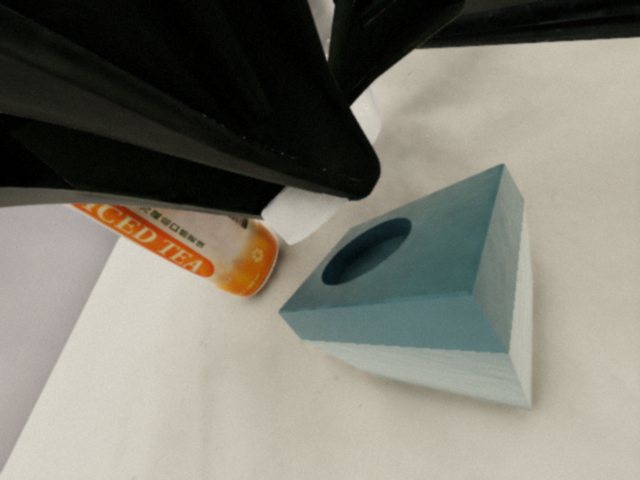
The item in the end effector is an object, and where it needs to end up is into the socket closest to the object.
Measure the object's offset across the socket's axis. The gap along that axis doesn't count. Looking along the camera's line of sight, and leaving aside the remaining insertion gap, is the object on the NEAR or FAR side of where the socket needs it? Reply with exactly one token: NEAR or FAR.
NEAR

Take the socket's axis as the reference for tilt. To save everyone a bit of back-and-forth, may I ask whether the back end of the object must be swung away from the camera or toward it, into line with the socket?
Away

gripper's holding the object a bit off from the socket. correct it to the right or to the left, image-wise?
to the right

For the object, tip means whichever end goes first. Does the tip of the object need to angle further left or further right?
Further left
